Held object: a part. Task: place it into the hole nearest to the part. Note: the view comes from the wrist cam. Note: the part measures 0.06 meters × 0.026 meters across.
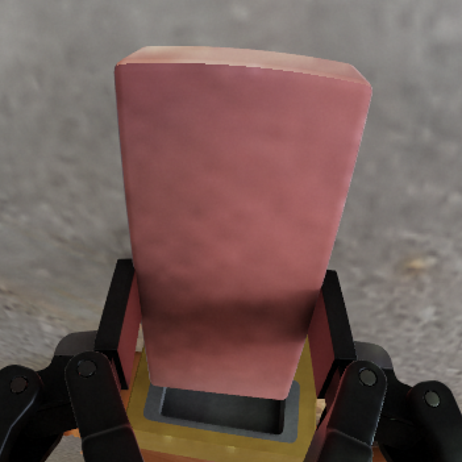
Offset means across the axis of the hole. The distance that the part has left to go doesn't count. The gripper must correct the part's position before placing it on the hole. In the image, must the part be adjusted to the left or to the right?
To the right
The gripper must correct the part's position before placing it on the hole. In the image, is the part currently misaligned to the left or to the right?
To the left
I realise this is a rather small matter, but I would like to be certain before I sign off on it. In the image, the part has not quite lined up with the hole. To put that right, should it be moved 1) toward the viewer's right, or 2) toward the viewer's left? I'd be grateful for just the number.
1
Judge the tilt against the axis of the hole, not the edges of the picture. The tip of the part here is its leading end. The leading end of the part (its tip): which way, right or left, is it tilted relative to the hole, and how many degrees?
Right, 4.6°
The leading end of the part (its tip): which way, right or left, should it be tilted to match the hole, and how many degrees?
Left, 4.6°
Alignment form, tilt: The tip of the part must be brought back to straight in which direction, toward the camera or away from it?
The tip must be brought back 5.9° away from the camera.
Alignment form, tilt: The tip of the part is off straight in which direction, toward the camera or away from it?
The tip is off straight by 5.9° toward the camera.
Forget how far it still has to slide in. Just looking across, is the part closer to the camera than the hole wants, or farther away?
closer
